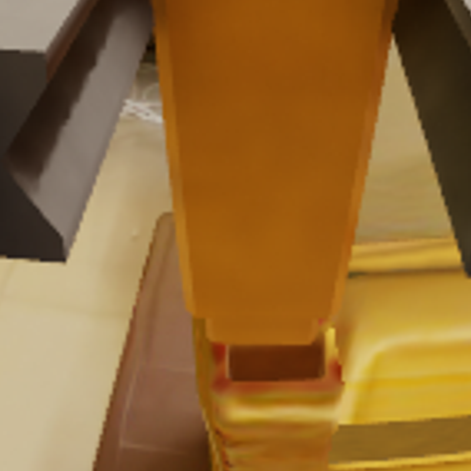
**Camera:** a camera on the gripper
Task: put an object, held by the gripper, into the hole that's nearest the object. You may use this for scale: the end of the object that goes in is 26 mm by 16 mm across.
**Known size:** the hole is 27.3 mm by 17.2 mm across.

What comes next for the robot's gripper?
Tilt the object's rear end 7° further from the camera, pivoting on its leading end. Shift the object 4 mm to the right and 7 mm further from the camera. Then slide it straight in.
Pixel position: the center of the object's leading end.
[261, 314]
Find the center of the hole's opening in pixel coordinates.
[276, 355]
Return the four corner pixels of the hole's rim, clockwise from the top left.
[226, 330], [323, 328], [327, 379], [226, 382]
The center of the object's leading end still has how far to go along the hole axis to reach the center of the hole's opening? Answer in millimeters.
30 mm
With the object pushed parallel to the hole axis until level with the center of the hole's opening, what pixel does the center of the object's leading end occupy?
[262, 375]
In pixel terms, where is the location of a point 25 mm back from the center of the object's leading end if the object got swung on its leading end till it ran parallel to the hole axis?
[261, 252]
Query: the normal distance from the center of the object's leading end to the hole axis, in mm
8
